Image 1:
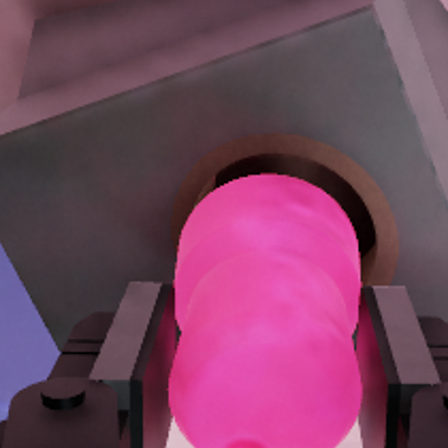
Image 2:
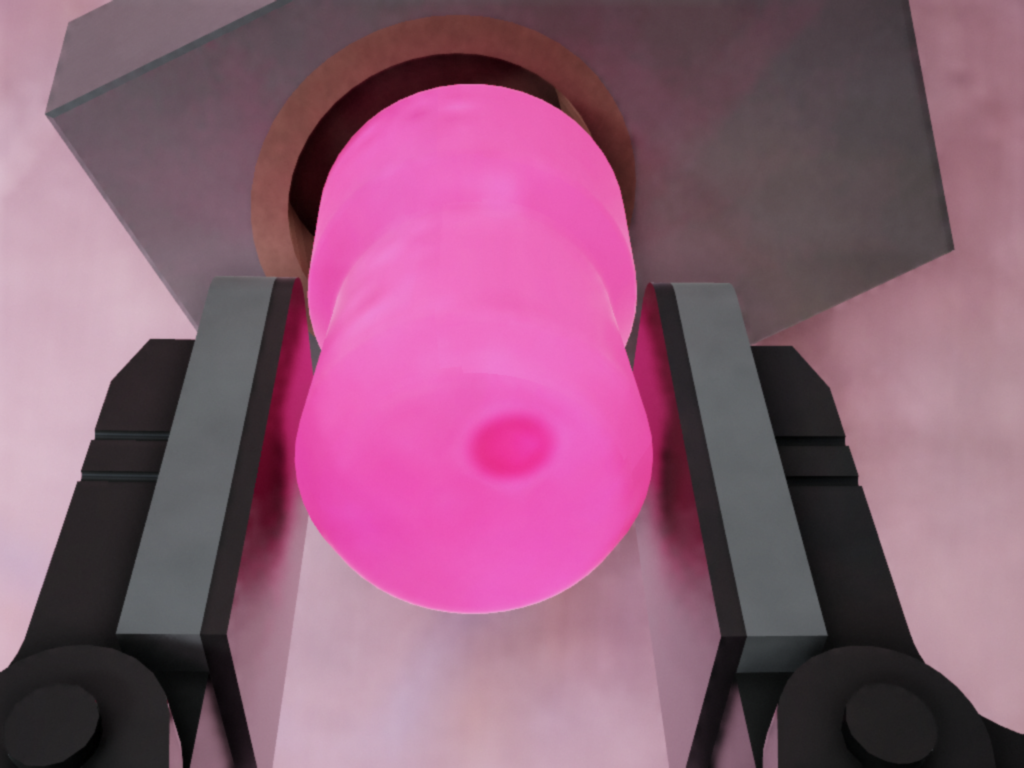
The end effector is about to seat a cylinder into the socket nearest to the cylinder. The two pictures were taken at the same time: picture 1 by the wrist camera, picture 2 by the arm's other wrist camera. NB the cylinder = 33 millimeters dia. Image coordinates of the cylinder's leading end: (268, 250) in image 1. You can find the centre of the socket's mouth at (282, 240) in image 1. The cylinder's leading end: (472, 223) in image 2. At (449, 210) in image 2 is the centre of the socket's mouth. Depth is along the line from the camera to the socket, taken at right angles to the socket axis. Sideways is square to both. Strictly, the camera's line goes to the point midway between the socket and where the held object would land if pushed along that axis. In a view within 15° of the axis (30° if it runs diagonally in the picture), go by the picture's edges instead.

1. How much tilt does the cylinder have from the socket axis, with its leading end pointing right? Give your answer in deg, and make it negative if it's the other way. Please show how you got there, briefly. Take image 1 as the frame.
Leading end at (268, 250)
30 mm back along its center line: (266, 342)
If it were straight, that would be at (230, 339)
The difference has a component of 34.3 px right
At about 6.3 px/mm, that's 34.3 / 6.3 = 5.4 mm
Its rear end leans asin(5.4 / 30) = 10° that way, so its leading end points left
Answer: -10
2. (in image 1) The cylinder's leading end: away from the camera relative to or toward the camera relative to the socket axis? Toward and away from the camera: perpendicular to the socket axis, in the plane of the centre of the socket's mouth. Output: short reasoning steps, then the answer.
Image 1: leading end at (268, 250), socket at (282, 240)
Image 2: leading end at (472, 223), socket at (449, 210)
Let g be the gap along the axis, d the offset away from image 1's camera, and s the offset to the right in image 1
s ≈ -1.6 mm
In image 1 it looks 2.7 mm out along the axis: 0.5 g + 0.87 d + 0.01 s = 2.7
In image 2 it looks 2.3 mm out along the axis: 0.46 g - 0.68 d - 0.57 s = 2.3
Solving: g = 4.1 mm, d = 0.8 mm
Answer: away
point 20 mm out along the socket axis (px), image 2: (486, 297)
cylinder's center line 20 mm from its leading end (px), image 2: (473, 316)
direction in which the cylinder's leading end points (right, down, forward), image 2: [-0.03, -0.56, 0.83]
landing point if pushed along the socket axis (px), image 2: (465, 207)
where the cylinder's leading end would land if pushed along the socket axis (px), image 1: (273, 240)
